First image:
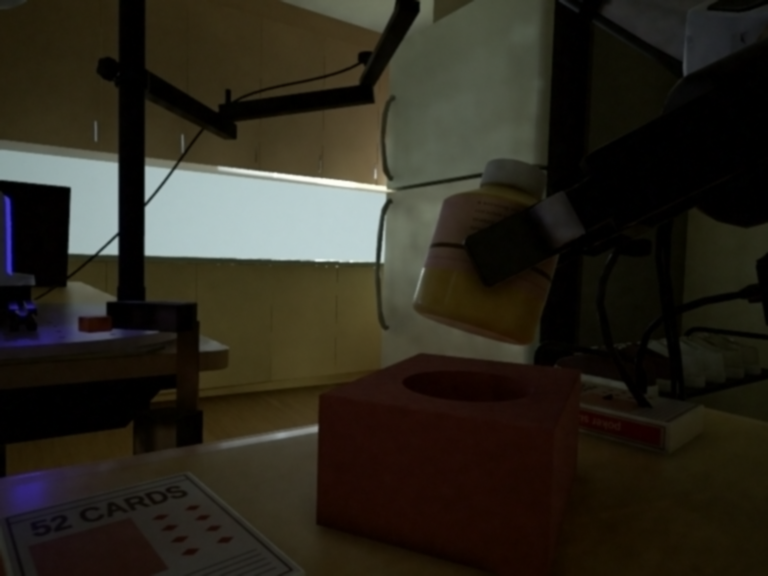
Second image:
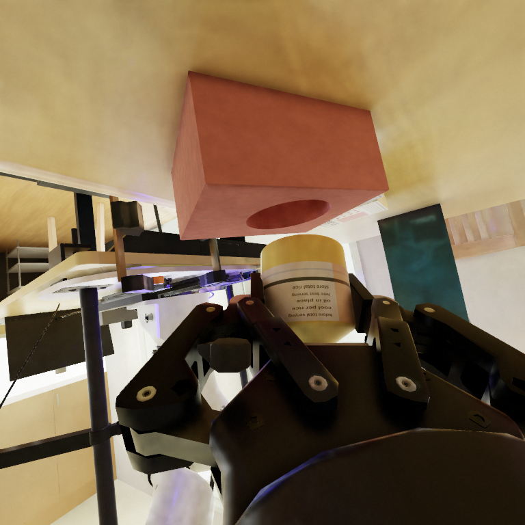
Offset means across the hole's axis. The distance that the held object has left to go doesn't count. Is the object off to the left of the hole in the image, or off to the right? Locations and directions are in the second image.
It's off to the right.
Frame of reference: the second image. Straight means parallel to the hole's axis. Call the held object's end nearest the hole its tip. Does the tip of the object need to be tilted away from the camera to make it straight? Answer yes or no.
no
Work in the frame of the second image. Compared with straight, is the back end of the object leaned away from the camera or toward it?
Toward the camera
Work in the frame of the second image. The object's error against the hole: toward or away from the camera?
Away
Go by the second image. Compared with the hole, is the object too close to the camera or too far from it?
Too far
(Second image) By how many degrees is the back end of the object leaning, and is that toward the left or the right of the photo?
6°, toward the left.
